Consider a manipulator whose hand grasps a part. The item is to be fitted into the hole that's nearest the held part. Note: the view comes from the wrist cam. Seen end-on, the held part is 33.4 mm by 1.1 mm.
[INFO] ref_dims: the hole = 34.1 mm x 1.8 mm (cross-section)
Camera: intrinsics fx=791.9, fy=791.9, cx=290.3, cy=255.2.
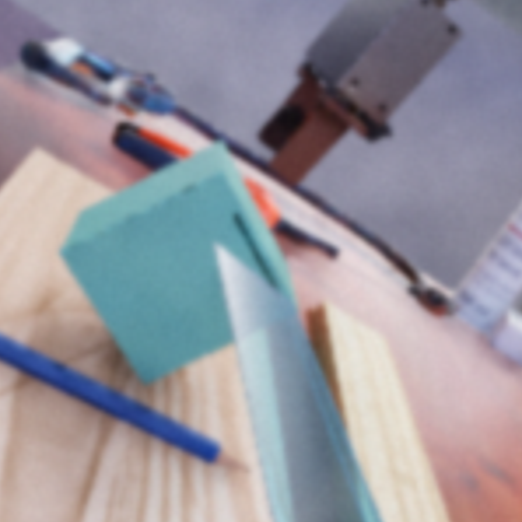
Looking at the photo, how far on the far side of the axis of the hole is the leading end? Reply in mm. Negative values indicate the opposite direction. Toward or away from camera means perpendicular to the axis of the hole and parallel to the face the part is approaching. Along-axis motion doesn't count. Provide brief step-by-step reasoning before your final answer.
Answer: Leading end at (254, 274), hole at (258, 257)
Gap along the axis ≈ 14.8 mm
Pushed straight in, it lands at (251, 257)
Its miss has a component of 0.9 px towards the camera
Scale that way ≈ 2.77 px/mm
Offset = 0.9 / 2.77 = 0.3 mm
Answer: -0.3

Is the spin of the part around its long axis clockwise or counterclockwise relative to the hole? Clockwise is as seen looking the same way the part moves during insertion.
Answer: Counterclockwise

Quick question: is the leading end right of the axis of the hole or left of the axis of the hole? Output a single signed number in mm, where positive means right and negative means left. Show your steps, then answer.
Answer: Leading end at (254, 274), hole at (258, 257)
Gap along the axis ≈ 14.8 mm
Pushed straight in, it lands at (251, 257)
Its miss has a component of 6.6 px left
Scale that way ≈ 2.97 px/mm
Offset = 6.6 / 2.97 = 2.2 mm
Answer: -2.2
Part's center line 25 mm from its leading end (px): (264, 305)
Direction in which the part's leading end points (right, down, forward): [-0.16, -0.34, 0.93]
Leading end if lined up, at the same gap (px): (261, 273)
